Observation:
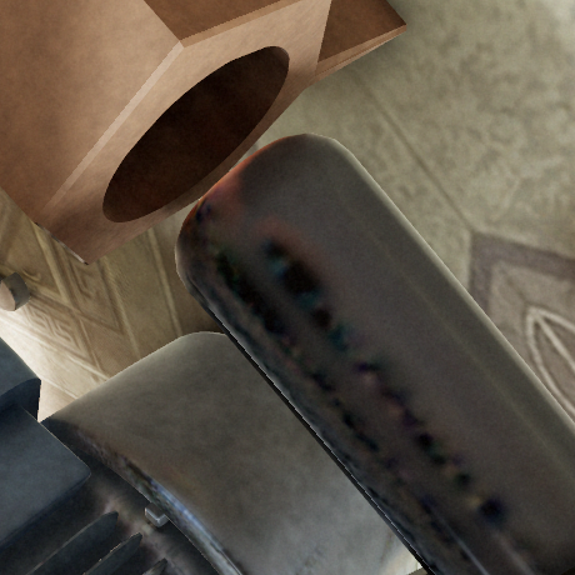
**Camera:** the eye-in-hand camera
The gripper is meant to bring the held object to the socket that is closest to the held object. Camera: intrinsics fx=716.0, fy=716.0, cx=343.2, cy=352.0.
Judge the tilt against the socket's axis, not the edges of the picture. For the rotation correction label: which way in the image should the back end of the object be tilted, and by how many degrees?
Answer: Right, 2°
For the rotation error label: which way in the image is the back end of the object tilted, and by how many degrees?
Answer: Left, 2°
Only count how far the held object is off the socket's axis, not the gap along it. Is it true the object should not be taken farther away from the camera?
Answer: Yes
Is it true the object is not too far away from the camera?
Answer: No
